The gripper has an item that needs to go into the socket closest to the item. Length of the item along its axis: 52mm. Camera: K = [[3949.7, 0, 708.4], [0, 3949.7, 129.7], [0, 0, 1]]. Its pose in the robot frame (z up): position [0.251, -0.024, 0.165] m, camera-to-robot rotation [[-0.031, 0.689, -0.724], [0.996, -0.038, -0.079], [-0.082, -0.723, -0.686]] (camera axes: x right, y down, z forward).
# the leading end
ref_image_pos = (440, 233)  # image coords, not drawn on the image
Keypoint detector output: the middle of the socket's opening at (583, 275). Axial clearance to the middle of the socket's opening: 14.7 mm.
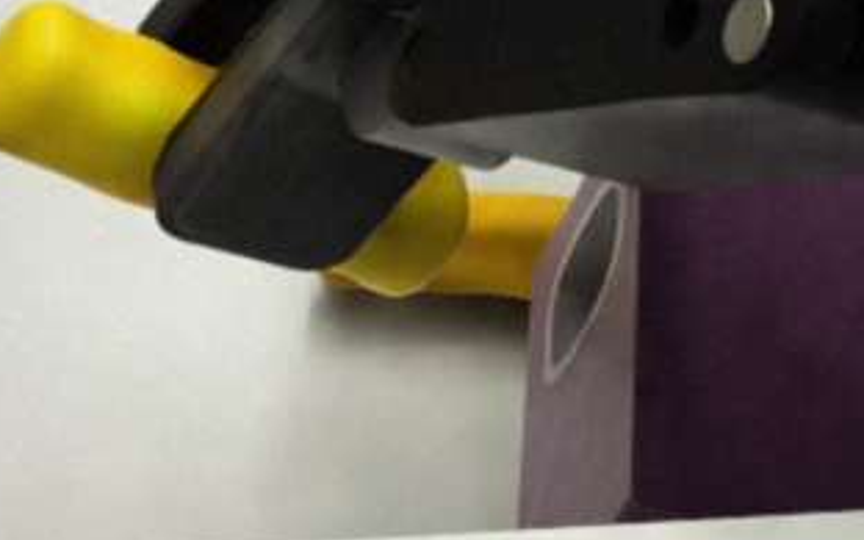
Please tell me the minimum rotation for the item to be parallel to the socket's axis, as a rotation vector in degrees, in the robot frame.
[15, -6, -11]
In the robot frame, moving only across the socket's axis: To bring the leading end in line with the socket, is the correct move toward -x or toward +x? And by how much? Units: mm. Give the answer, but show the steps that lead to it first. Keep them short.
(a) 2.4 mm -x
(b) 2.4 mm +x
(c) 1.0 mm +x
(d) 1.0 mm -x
Move toward the bottom of the picture ≈ -0.6 mm, along [0.70, -0.35, -0.63]
Move away from the viewer ≈ -3.9 mm, along [-0.72, -0.34, -0.61]
x: -0.6 × 0.7 + -3.9 × -0.72 = 2.4 mm
Final answer: b
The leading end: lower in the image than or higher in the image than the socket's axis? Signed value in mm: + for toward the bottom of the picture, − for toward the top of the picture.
0.6
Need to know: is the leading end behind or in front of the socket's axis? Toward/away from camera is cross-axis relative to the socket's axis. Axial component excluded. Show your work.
Leading end at (440, 233), socket at (583, 275)
Gap along the axis ≈ 14.7 mm
Pushed straight in, it lands at (572, 278)
Its miss has a component of 9.2 px away from the viewer
Scale that way ≈ 2.37 px/mm
Offset = 9.2 / 2.37 = 3.9 mm
Final answer: Behind
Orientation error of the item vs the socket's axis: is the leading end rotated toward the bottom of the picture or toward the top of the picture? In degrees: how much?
Down, 2 deg
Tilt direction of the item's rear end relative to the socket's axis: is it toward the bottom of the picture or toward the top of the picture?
Up
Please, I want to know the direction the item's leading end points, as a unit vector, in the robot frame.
[-0.22, 0.70, -0.68]
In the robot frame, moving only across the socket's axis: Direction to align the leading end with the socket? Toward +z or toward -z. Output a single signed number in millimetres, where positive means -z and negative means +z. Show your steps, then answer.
Move toward the bottom of the picture ≈ -0.6 mm, along [0.70, -0.35, -0.63]
Move away from the viewer ≈ -3.9 mm, along [-0.72, -0.34, -0.61]
z: -0.6 × -0.63 + -3.9 × -0.61 = 2.8 mm
Final answer: -2.8
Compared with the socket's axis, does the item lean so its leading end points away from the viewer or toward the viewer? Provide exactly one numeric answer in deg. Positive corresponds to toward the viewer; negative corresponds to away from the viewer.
-20
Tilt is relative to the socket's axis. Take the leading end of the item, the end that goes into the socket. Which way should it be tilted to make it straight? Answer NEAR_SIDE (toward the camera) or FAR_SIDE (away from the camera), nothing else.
NEAR_SIDE
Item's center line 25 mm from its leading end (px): (237, 155)
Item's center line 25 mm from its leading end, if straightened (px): (208, 154)
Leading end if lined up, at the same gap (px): (449, 230)
